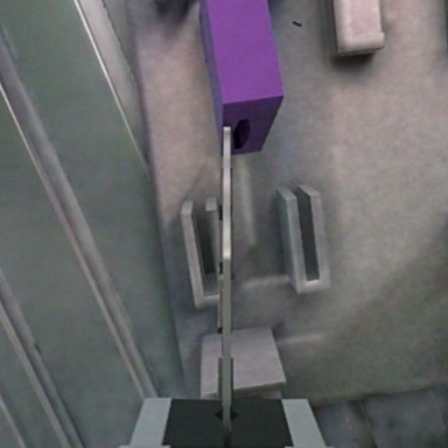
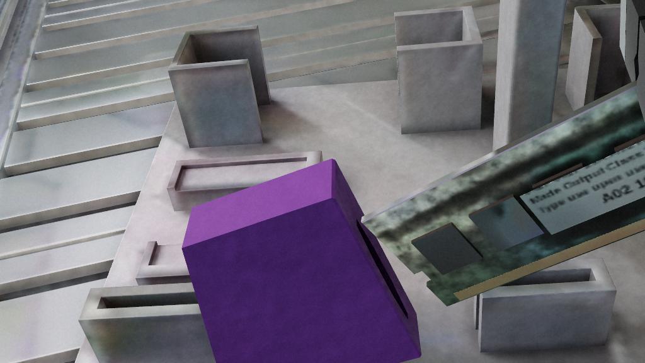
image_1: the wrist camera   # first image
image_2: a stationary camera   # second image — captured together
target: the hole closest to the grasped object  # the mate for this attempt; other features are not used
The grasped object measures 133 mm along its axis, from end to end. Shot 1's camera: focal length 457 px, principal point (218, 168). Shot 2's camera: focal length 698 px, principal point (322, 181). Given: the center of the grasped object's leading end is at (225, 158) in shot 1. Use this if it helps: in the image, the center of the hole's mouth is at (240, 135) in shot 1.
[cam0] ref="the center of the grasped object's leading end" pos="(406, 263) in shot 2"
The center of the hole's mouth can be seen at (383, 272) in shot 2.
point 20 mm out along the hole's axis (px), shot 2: (467, 247)
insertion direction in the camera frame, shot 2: [-0.91, 0.31, 0.26]
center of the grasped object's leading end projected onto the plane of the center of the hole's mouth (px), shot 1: (222, 133)

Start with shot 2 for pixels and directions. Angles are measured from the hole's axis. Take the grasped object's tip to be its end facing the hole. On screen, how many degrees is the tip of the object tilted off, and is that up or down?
6°, down

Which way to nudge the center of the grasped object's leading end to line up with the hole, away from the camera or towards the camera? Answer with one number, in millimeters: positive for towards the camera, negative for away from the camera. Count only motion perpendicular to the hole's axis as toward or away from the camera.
-7.7
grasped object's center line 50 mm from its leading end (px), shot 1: (225, 361)
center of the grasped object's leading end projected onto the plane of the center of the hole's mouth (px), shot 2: (376, 272)
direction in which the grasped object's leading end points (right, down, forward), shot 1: [0.01, -0.89, 0.45]
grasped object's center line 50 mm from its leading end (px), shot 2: (629, 165)
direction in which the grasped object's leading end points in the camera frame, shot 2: [-0.75, 0.41, 0.52]

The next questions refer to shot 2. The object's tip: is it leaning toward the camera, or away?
away

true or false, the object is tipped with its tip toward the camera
false

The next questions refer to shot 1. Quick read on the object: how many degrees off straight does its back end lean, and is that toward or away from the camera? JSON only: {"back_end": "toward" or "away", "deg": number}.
{"back_end": "toward", "deg": 17}

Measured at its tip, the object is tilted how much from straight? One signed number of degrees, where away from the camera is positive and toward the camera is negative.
+17°
